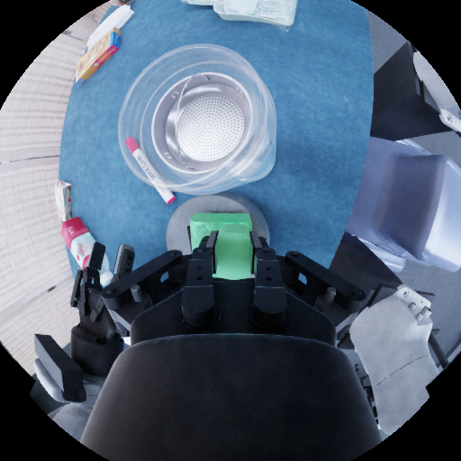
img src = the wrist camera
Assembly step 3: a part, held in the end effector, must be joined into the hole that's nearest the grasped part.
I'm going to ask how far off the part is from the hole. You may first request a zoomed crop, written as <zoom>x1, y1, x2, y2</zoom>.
<zoom>150, 160, 300, 310</zoom>
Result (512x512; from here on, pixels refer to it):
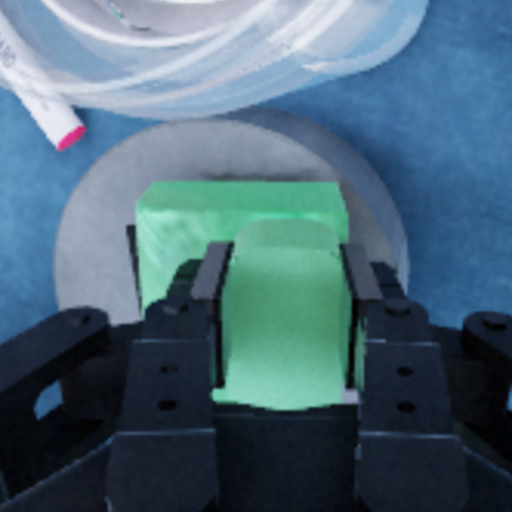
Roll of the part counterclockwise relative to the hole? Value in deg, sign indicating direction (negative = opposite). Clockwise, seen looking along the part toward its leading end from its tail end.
-6
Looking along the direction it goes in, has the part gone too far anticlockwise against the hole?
No
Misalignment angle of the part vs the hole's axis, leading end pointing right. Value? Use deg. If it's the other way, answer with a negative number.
-13
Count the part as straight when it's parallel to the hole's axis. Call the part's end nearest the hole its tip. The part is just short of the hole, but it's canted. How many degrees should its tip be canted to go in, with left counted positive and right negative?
-13°
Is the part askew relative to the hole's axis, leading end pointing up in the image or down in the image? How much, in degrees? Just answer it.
0°
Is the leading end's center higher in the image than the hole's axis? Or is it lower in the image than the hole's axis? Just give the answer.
Higher
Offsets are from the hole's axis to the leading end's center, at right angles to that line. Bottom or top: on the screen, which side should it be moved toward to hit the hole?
bottom
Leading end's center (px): (246, 274)
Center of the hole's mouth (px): (212, 308)
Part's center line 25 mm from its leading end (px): (240, 305)
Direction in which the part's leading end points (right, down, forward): [0.02, -0.31, 0.95]
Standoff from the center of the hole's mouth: 12 mm
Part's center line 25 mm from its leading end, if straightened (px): (222, 303)
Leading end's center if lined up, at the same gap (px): (200, 321)
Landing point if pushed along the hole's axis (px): (255, 262)
